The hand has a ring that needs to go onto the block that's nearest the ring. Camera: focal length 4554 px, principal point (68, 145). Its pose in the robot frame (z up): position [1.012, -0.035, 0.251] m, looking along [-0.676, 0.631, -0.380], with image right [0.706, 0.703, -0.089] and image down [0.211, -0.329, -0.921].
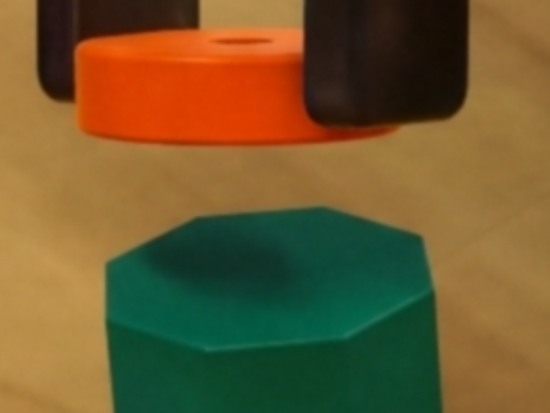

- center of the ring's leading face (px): (240, 130)
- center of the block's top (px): (267, 273)
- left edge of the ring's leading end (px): (76, 131)
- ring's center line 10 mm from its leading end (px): (239, 41)
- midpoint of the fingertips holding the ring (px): (246, 115)
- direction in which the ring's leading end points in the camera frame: [0.01, 0.99, 0.11]
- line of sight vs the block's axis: 66°
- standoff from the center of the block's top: 17.6 mm
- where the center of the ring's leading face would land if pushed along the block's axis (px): (251, 272)
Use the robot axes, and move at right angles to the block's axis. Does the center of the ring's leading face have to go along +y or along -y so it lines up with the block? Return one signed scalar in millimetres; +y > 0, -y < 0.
0.8
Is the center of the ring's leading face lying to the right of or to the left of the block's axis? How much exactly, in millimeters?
left, 1.8 mm
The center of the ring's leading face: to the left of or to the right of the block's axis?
left
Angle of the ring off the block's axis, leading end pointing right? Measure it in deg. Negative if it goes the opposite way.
-4
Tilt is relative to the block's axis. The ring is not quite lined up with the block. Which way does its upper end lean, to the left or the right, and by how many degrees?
To the right, 4°
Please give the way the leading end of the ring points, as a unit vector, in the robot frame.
[0.15, -0.25, -0.96]
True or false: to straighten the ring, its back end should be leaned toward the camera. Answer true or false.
true
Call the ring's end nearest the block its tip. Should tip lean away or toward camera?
away
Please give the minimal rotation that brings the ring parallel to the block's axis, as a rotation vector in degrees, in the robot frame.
[15, 9, 0]
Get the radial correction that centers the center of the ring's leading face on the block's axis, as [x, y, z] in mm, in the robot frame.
[1.8, 0.8, 0.0]
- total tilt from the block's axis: 17°
